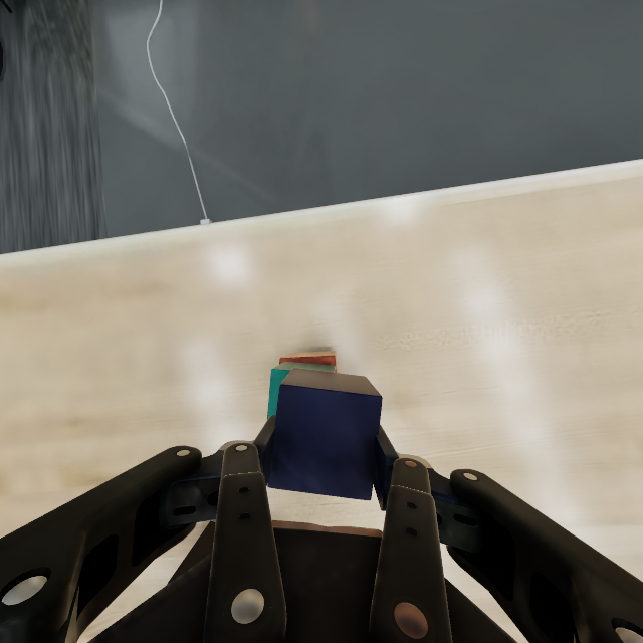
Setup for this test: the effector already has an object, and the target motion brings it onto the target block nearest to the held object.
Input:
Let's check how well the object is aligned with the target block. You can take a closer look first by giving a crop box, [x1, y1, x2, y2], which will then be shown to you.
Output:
[200, 270, 400, 470]
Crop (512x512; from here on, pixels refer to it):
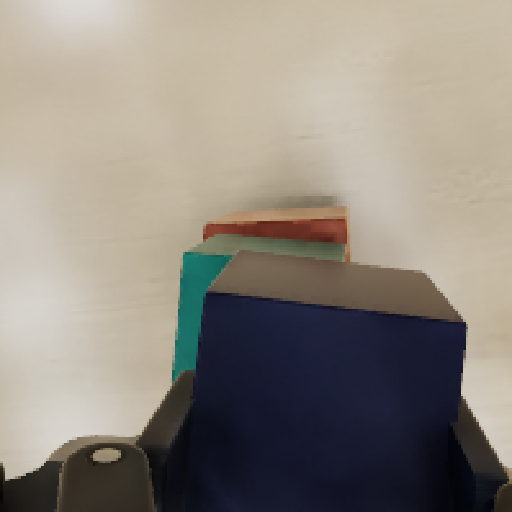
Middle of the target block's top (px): (258, 341)
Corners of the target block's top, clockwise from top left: (180, 250), (349, 264), (338, 434), (167, 416)
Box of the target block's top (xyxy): [167, 250, 349, 434]
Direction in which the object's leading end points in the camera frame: [0.01, 0.03, 1.00]
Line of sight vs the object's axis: 17°
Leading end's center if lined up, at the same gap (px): (256, 345)
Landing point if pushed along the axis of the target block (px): (321, 349)
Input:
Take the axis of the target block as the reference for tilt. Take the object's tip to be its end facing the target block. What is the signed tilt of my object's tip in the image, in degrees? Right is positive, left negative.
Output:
-3°
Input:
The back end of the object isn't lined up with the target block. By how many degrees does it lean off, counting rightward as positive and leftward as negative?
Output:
+3°
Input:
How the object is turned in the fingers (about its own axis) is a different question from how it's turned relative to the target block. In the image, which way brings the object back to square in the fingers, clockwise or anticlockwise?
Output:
anticlockwise
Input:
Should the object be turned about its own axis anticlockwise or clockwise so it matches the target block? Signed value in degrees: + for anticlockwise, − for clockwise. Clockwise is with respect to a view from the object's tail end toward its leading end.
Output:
+3
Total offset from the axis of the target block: 17.1 mm
